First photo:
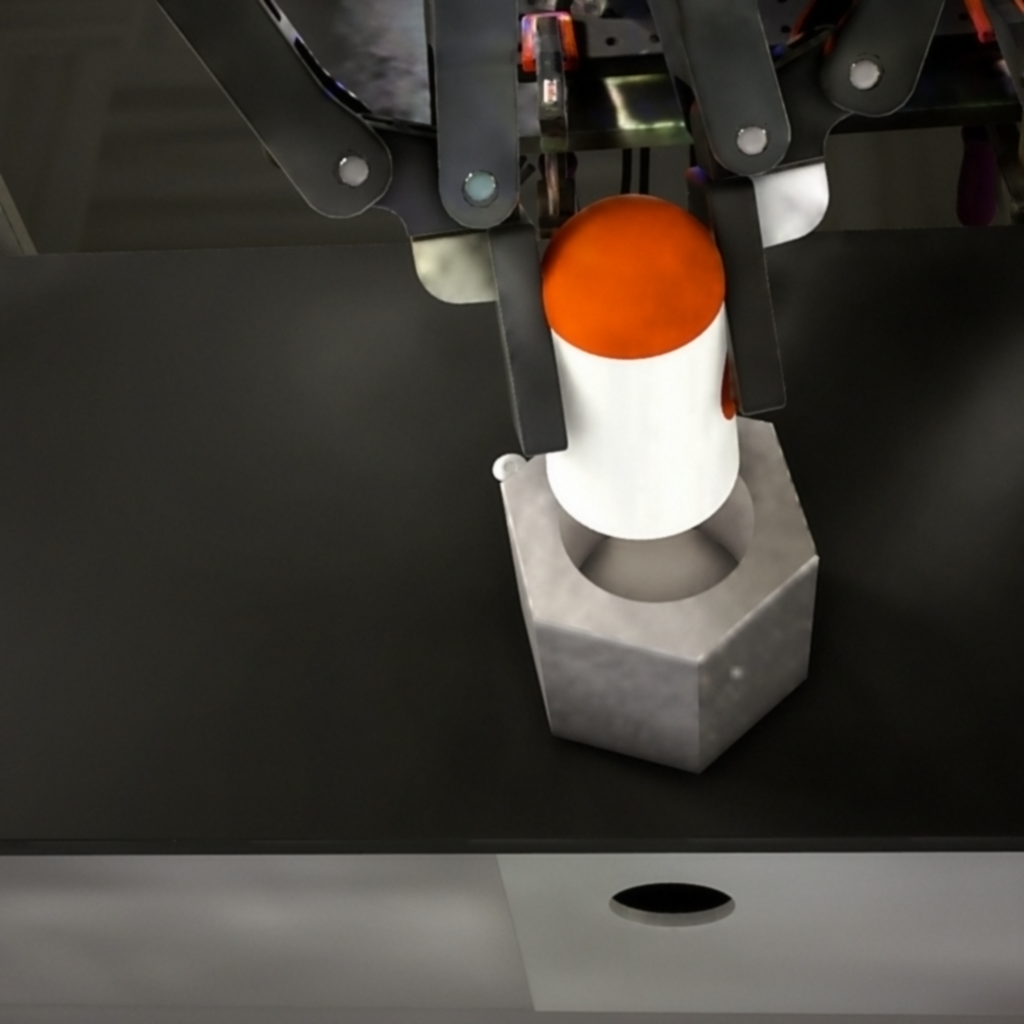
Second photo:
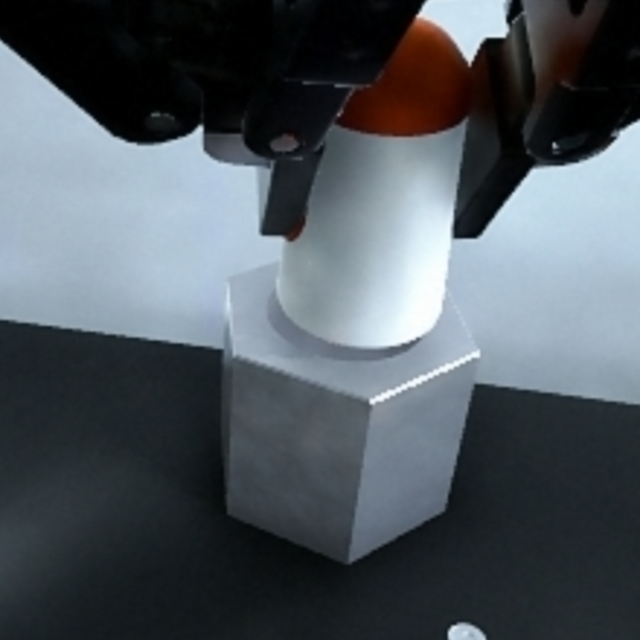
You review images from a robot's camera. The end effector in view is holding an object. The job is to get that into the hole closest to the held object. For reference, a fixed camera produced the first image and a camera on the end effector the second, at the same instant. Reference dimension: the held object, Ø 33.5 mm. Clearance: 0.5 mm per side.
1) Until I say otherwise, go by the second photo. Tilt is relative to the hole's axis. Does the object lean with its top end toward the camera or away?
toward
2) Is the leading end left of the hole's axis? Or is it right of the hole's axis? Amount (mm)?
2 mm right
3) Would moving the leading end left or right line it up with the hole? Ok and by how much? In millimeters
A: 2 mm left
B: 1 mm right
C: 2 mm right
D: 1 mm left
A
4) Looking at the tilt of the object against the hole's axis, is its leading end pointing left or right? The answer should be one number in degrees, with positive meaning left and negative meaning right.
+0.6
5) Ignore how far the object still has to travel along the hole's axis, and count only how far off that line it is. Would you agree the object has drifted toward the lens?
Yes
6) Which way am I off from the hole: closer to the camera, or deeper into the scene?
Closer to the camera.
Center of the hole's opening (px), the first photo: [656, 517]
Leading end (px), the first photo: [642, 464]
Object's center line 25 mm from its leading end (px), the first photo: [637, 371]
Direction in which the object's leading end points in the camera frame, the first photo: [0.10, 0.59, 0.80]
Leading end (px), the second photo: [357, 296]
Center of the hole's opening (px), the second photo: [345, 312]
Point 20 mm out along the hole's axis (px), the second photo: [354, 232]
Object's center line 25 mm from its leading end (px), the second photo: [372, 193]
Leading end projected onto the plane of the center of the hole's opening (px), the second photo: [353, 329]
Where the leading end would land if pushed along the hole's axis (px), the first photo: [644, 489]
